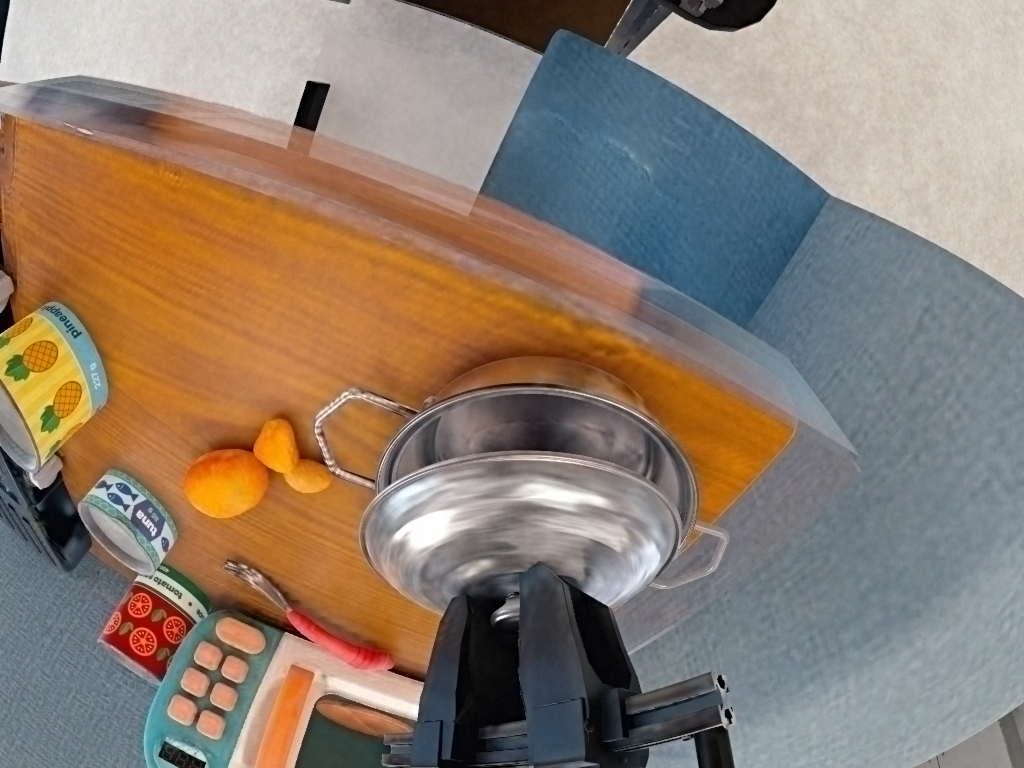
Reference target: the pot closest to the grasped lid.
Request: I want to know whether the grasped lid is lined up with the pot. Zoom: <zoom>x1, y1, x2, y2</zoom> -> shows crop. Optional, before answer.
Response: <zoom>190, 188, 770, 768</zoom>
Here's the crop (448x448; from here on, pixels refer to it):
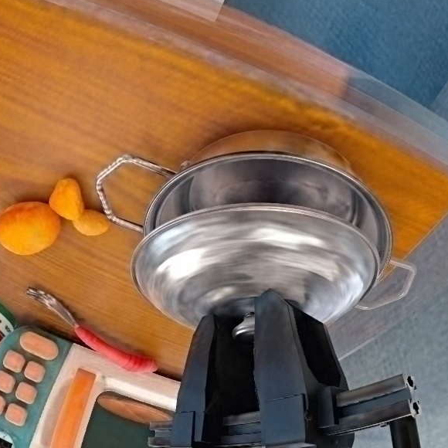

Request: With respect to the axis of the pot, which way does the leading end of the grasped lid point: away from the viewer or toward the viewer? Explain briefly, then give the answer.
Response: If it were straight, the grasped lid would be seen about 53° from end-on
It's seen about 60° from end-on
Its back end leans 60 - 53 = 7° away from the viewer, so its leading end points toward the viewer
So: Toward

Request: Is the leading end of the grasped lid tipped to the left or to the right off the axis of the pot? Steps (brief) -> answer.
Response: Leading end at (256, 282)
10 mm back along its center line: (256, 305)
If it were straight, that would be at (254, 303)
The difference has a component of 2.7 px to the right
At about 2.72 px/mm, that's 2.7 / 2.72 = 1.0 mm
Its back end leans asin(1.0 / 10) = 6° that way, so its leading end points to the left
So: Left

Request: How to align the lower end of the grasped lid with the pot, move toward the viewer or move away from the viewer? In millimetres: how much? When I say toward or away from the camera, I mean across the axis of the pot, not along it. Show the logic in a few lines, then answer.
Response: Leading end at (256, 282), pot at (266, 260)
Gap along the axis ≈ 8.1 mm
Pushed straight in, it lands at (258, 266)
Its miss has a component of 6.9 px away from the viewer
Scale that way ≈ 1.59 px/mm
Offset = 6.9 / 1.59 = 4.3 mm
So: Toward, 4.3 mm

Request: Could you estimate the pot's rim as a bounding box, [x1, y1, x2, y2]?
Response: [146, 157, 388, 322]

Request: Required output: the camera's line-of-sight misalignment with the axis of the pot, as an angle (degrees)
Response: 49 degrees

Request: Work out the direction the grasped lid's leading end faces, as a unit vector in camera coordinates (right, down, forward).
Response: [0.00, -0.62, 0.78]

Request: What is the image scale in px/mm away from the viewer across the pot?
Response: 1.6
